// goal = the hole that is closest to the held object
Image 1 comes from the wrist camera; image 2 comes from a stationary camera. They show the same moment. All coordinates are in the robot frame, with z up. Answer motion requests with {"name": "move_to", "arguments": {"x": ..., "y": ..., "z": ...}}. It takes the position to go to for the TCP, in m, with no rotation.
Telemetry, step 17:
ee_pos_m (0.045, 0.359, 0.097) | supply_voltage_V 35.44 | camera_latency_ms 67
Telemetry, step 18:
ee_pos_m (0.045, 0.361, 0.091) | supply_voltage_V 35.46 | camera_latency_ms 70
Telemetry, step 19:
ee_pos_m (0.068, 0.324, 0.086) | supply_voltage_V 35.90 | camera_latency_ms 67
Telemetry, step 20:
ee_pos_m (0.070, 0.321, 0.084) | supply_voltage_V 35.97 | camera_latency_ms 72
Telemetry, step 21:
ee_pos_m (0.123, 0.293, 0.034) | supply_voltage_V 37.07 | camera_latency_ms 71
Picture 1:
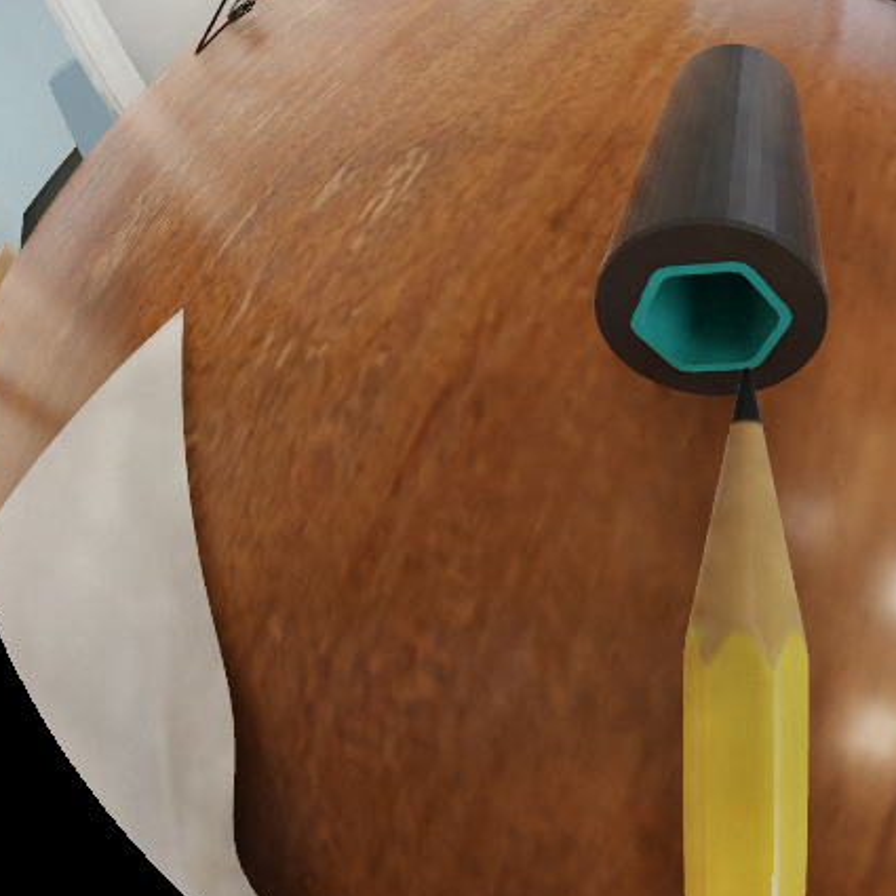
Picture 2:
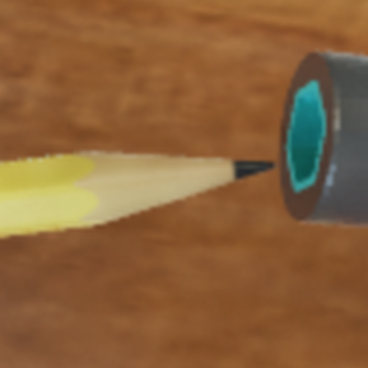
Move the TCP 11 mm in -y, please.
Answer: {"name": "move_to", "arguments": {"x": 0.123, "y": 0.282, "z": 0.034}}
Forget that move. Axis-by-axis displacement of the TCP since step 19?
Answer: (0.055, -0.031, -0.052)
